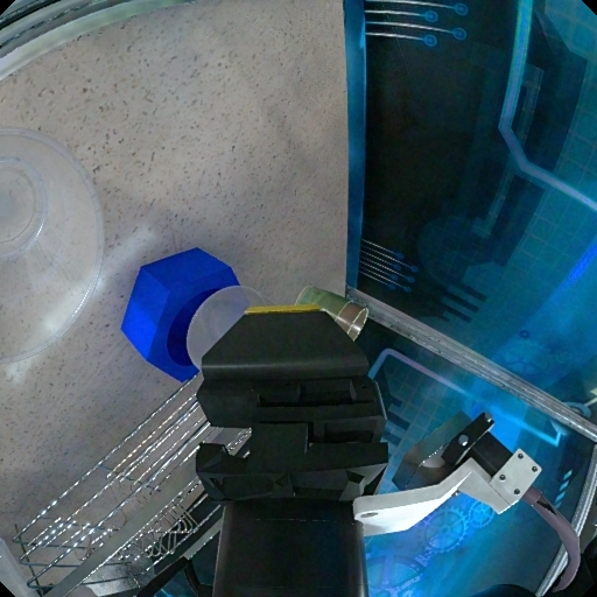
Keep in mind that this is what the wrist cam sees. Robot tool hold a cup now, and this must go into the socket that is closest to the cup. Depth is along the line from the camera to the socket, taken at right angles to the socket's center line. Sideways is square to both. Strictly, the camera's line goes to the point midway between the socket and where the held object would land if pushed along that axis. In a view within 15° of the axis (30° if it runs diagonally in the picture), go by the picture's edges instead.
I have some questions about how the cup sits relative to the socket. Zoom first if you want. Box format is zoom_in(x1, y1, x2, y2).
zoom_in(110, 190, 350, 430)
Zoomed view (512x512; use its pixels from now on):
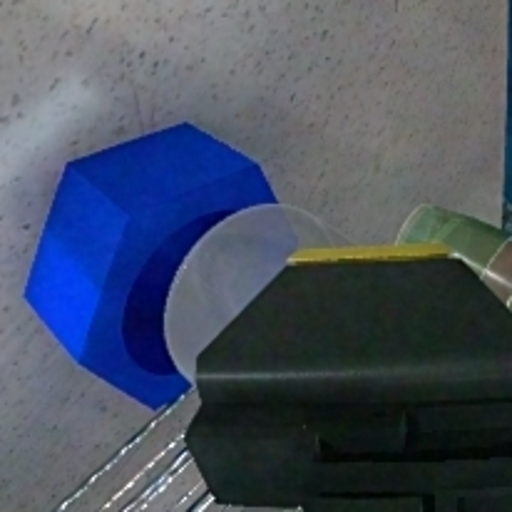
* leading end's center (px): (257, 302)
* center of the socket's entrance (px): (201, 296)
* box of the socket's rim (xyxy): [122, 210, 269, 374]
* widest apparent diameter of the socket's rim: 188 px
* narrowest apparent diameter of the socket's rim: 115 px
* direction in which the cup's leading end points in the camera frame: [-0.70, -0.33, 0.63]
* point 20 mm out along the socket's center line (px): (233, 322)
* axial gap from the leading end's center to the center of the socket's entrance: 31.9 mm
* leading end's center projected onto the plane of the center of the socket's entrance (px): (201, 260)
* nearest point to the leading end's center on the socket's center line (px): (255, 339)
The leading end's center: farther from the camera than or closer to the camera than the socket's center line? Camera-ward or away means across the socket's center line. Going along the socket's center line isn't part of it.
closer
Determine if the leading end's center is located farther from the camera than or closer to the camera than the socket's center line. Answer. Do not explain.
closer
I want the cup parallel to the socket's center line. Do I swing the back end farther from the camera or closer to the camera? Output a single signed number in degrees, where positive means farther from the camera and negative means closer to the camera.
15
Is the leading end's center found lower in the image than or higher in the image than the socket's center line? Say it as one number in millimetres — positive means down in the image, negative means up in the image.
-11.3
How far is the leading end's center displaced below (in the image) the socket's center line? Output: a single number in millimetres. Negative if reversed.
-11.3
